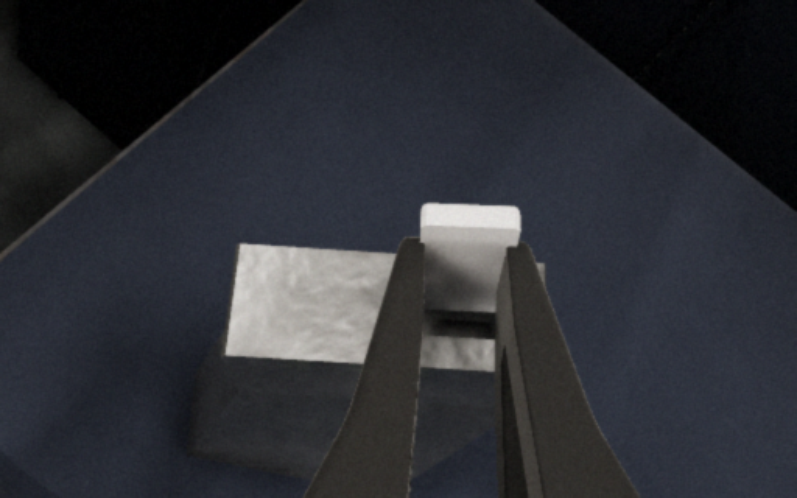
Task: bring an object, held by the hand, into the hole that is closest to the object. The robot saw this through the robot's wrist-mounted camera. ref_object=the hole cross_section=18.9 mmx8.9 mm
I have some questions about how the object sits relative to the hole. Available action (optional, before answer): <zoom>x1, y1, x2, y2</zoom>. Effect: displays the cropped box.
<zoom>350, 150, 590, 390</zoom>
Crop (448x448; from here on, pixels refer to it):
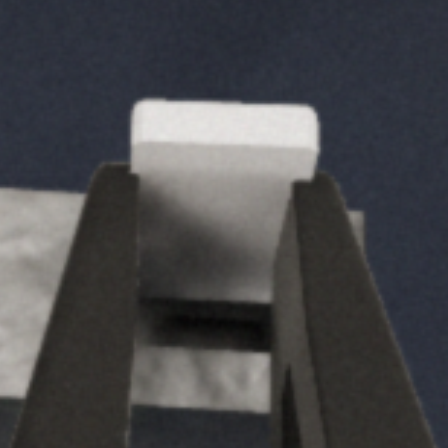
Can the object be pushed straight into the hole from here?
Not yet. Swing the object's tail end 4.8° right and 4.0° toward the camera, pivoting on its leading end. Move the object 1.7 mm toward the camera. Then push it straight in.
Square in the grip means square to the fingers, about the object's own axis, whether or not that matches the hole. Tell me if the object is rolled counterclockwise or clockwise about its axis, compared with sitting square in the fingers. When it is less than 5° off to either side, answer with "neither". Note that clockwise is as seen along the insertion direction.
neither
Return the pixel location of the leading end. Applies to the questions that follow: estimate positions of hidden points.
[203, 279]
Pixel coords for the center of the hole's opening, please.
[190, 302]
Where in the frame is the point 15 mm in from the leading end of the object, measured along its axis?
[214, 202]
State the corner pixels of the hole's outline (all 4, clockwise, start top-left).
[90, 251], [293, 263], [293, 354], [85, 342]
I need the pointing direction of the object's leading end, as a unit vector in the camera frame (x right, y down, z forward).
[0.00, 0.48, 0.88]
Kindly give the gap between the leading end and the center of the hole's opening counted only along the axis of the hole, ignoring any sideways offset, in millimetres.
2.1 mm
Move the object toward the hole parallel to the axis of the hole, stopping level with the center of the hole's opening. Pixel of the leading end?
[201, 287]
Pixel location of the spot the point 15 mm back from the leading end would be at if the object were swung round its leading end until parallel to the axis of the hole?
[225, 217]
